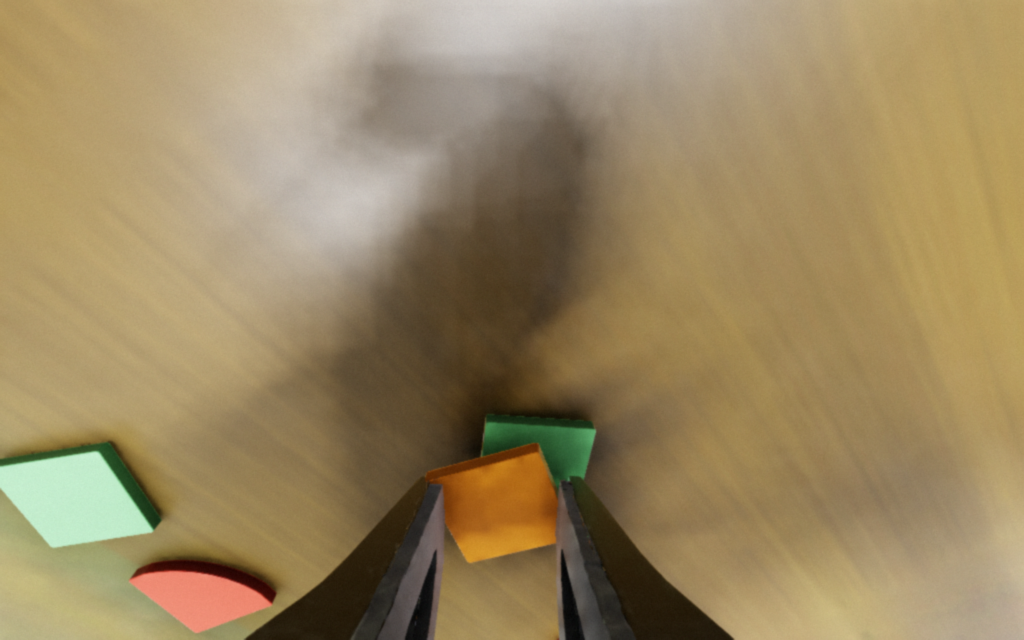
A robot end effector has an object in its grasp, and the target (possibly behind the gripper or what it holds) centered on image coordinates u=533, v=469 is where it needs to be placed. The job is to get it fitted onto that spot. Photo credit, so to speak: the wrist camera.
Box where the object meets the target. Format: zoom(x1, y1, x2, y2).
zoom(320, 320, 600, 600)
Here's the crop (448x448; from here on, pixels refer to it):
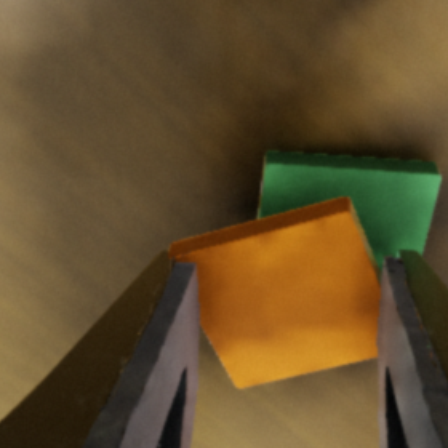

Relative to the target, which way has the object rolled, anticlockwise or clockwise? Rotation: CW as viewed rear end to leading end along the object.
Anticlockwise

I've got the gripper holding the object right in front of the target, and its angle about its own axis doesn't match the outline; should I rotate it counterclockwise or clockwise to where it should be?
Rotate it 27° clockwise.

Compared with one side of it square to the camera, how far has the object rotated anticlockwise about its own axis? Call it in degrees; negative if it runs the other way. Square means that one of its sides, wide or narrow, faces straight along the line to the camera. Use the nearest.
23

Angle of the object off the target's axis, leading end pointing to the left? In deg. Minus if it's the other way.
-5

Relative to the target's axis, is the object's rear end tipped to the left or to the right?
Left

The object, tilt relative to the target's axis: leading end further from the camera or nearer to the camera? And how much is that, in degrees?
1° further

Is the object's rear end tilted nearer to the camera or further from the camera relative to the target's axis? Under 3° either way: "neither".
neither

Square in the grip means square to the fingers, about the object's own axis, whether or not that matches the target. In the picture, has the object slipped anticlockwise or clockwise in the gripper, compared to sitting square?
anticlockwise

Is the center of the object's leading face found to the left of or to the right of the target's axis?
Left
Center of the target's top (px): [342, 239]
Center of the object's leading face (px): [290, 287]
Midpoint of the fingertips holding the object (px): [289, 288]
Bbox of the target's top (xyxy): [248, 163, 443, 305]
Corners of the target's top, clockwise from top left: [264, 163], [443, 175], [410, 305], [248, 298]
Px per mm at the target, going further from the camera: 5.3
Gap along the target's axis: 8.1 mm
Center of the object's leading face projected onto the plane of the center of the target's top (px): [288, 243]
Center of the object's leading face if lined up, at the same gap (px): [348, 282]
